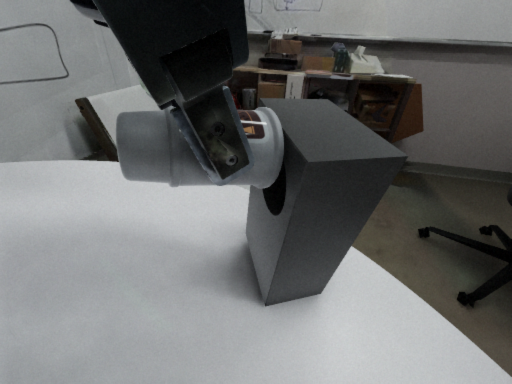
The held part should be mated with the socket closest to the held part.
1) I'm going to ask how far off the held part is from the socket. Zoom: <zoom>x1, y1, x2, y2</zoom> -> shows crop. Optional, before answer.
<zoom>70, 40, 320, 290</zoom>
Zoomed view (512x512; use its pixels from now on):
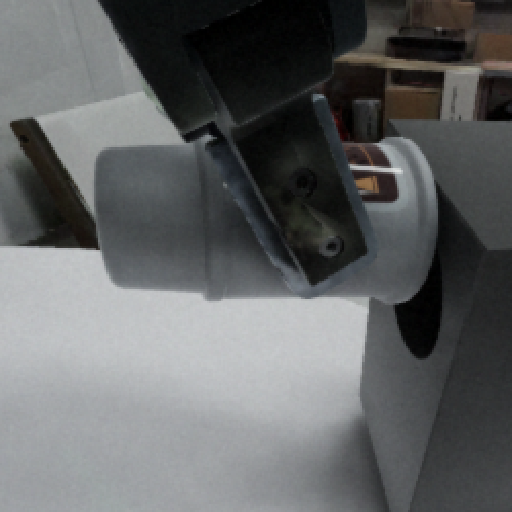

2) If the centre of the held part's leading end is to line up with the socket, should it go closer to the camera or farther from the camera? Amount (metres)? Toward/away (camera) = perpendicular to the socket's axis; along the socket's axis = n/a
farther, 0.0024 m

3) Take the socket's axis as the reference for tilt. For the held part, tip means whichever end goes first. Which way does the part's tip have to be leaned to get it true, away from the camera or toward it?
Toward

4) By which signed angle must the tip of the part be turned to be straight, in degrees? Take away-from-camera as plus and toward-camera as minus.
-11°
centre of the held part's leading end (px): [396, 223]
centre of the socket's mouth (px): [412, 282]
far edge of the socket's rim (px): [391, 279]
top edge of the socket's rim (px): [408, 203]
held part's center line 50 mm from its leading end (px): [205, 223]
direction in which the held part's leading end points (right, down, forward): [0.90, -0.09, 0.43]
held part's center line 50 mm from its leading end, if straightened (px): [206, 231]
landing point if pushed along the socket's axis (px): [412, 222]
